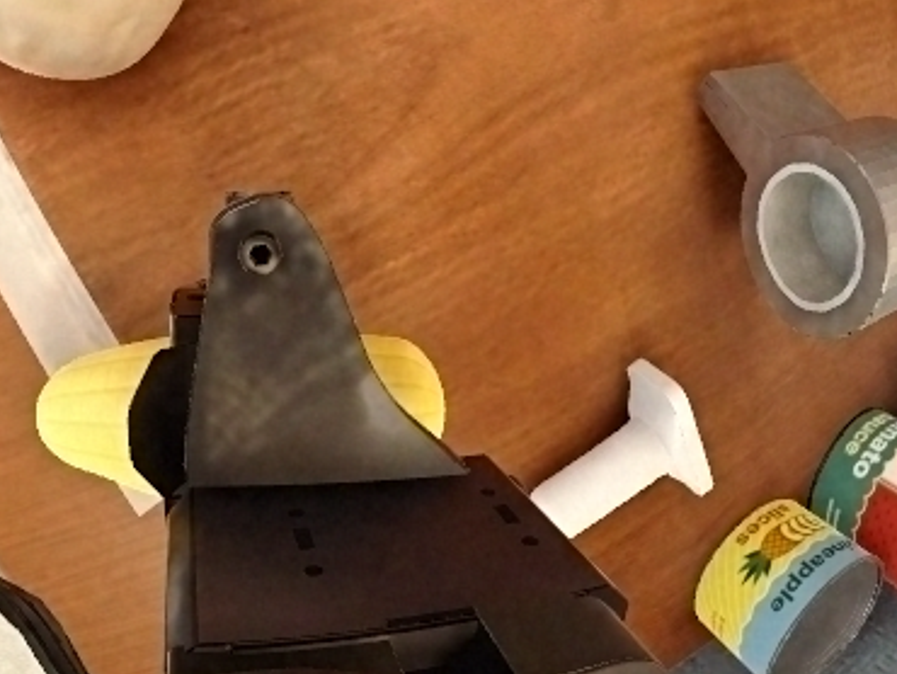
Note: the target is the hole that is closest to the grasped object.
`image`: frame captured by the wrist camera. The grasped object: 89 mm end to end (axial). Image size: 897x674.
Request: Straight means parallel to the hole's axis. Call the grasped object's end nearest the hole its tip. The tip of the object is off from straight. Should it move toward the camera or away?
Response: away
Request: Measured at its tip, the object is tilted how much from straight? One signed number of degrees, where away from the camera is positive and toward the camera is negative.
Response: -11°
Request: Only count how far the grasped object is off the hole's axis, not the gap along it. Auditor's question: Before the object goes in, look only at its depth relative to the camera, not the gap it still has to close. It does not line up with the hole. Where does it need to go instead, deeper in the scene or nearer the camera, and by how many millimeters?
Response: Nearer the camera, 8 mm
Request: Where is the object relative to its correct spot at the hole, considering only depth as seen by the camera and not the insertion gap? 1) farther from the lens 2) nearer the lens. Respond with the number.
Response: 1
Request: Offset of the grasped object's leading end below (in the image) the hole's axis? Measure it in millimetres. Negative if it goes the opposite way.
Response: 10
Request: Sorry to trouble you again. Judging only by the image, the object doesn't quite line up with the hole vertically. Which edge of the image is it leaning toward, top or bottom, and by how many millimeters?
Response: Bottom, 10 mm
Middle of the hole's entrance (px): (808, 238)
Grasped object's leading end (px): (444, 406)
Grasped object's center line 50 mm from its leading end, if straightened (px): (202, 467)
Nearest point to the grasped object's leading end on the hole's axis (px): (442, 354)
